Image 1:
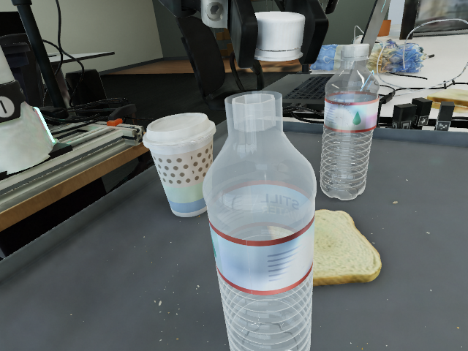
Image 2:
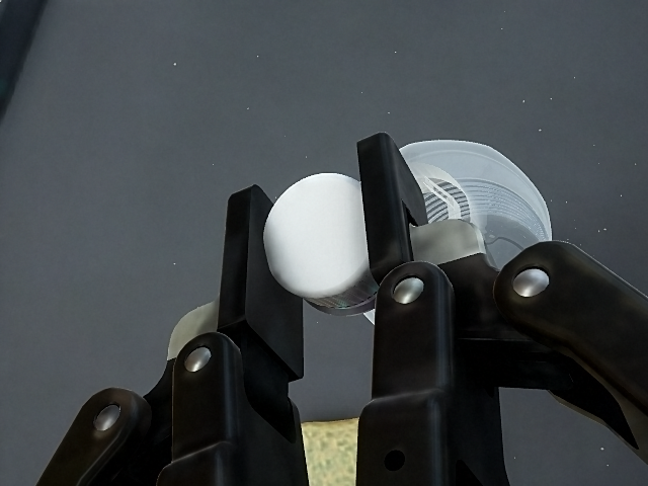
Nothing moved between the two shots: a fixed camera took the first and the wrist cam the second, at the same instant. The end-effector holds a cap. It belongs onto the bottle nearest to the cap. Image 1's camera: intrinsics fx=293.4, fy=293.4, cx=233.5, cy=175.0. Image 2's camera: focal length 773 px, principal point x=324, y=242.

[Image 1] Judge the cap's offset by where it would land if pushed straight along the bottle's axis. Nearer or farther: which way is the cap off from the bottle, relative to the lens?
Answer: Farther

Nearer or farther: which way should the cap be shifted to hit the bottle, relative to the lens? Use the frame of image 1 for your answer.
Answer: Nearer

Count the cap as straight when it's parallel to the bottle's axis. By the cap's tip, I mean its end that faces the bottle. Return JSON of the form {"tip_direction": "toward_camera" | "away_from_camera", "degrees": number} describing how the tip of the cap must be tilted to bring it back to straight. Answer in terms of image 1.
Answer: {"tip_direction": "toward_camera", "degrees": 8}

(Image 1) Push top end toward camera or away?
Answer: away

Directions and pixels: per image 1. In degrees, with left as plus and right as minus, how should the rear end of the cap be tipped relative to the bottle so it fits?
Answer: +5°

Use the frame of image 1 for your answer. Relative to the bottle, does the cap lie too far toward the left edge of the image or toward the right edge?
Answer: It lies too far toward the right edge.

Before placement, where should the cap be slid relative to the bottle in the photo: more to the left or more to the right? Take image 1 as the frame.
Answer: It should be slid more to the left.
